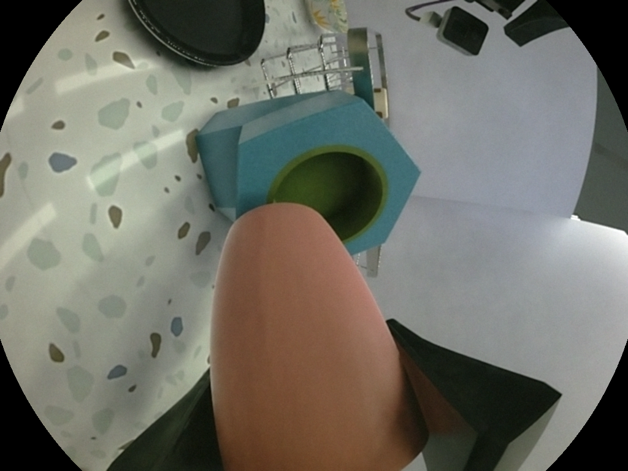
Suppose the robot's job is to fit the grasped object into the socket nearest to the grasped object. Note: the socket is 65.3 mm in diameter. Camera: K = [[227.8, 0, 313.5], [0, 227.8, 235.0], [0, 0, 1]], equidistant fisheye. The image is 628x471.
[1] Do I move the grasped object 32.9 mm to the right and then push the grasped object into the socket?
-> No. Tilt the grasped object's back end 11° nearer to the camera, pivoting on its leading end. Then make that move, and push it straight in.
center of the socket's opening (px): (330, 204)
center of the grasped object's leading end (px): (277, 236)
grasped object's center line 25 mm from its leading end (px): (284, 279)
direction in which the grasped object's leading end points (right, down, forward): [-0.23, -0.79, 0.57]
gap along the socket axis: 13.6 mm
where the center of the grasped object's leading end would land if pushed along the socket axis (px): (275, 220)
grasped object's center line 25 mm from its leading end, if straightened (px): (282, 274)
